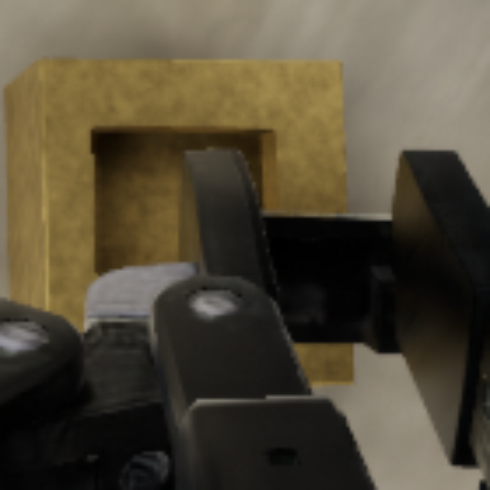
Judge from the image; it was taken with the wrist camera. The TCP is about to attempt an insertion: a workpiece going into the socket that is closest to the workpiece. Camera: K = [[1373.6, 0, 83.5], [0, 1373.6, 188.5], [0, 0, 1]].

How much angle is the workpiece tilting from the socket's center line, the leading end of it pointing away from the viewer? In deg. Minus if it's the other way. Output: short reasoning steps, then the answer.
Leading end at (303, 277)
10 mm back along its center line: (318, 292)
If it were straight, that would be at (335, 276)
The difference has a component of 17.3 px toward the viewer
At about 7.74 px/mm, that's 17.3 / 7.74 = 2.2 mm
Its rear end leans asin(2.2 / 10) = 13° that way, so its leading end points away from the viewer
=> 13

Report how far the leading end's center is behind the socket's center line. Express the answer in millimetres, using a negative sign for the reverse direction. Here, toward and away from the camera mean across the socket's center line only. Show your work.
Leading end at (303, 277), socket at (188, 200)
Gap along the axis ≈ 14.0 mm
Pushed straight in, it lands at (265, 277)
Its miss has a component of 68.2 px away from the viewer
Scale that way ≈ 6.93 px/mm
Offset = 68.2 / 6.93 = 9.8 mm
=> 9.8

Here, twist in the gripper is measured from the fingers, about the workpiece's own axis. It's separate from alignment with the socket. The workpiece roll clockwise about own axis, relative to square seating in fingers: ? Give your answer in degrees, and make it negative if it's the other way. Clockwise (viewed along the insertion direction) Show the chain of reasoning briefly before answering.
Across its leading end, its midline runs from (214, 276) to (392, 277)
Square in the fingers, that would run from (214, 276) to (392, 278)
So it's rolled about 0°
=> 0

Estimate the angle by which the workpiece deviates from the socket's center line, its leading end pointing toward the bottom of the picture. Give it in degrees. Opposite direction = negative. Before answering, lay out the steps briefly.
Leading end at (303, 277)
10 mm back along its center line: (318, 292)
If it were straight, that would be at (335, 276)
The difference has a component of 14.0 px toward the bottom of the picture
At about 8.31 px/mm, that's 14.0 / 8.31 = 1.7 mm
Its rear end leans asin(1.7 / 10) = 10° that way, so its leading end points toward the top of the picture
=> -10

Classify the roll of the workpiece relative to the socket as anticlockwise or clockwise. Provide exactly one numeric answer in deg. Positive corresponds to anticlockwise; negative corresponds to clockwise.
-1
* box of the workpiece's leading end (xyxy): [212, 210, 395, 342]
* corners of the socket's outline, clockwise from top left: (91, 126), (276, 125), (282, 273), (95, 279)
